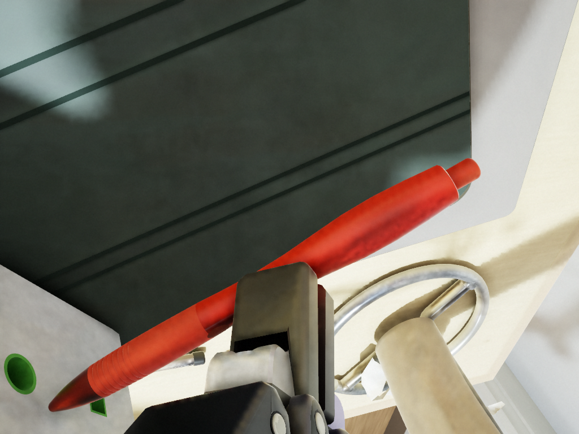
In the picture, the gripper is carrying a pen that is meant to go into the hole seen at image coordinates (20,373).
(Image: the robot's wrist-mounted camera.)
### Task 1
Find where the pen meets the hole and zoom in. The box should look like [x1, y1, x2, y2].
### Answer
[0, 204, 230, 434]
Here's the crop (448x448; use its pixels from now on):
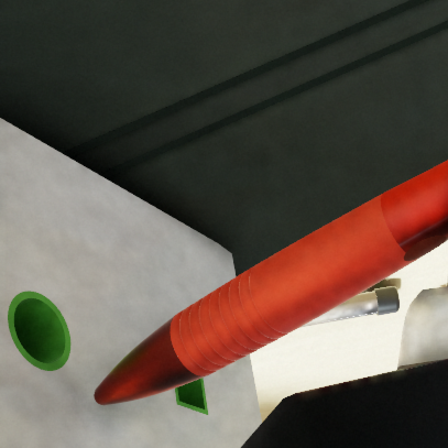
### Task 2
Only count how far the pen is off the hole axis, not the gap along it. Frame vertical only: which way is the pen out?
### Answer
Toward the bottom
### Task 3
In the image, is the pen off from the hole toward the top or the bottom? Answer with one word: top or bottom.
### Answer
bottom
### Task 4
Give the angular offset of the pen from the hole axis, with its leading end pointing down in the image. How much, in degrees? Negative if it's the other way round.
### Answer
1
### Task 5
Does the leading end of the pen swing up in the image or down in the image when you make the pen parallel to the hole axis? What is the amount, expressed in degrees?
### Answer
1 degree up
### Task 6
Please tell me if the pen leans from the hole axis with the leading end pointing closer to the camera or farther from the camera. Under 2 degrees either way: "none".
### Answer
farther
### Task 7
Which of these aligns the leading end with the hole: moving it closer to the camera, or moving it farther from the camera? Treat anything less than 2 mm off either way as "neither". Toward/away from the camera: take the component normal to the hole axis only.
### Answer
neither
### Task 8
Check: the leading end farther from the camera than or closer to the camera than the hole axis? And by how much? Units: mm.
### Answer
1.4 mm farther
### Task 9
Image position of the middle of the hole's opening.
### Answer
(40, 330)
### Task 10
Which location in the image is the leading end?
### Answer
(99, 397)
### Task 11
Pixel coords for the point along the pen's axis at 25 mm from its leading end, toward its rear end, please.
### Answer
(231, 322)
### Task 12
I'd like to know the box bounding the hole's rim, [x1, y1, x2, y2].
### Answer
[13, 298, 65, 363]
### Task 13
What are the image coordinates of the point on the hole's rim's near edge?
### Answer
(18, 340)
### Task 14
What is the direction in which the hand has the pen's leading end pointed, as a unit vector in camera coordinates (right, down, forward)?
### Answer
[-0.86, 0.50, 0.10]
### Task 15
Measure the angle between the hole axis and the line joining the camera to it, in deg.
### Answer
56
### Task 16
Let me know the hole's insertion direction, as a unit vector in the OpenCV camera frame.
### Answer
[-0.88, 0.48, 0.04]
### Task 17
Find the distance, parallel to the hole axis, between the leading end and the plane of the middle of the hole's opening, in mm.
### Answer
2.9 mm
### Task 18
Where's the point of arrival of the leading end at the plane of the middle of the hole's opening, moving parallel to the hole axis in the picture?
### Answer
(84, 405)
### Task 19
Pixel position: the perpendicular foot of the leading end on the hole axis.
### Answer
(56, 321)
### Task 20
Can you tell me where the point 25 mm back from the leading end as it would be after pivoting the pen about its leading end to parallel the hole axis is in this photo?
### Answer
(237, 322)
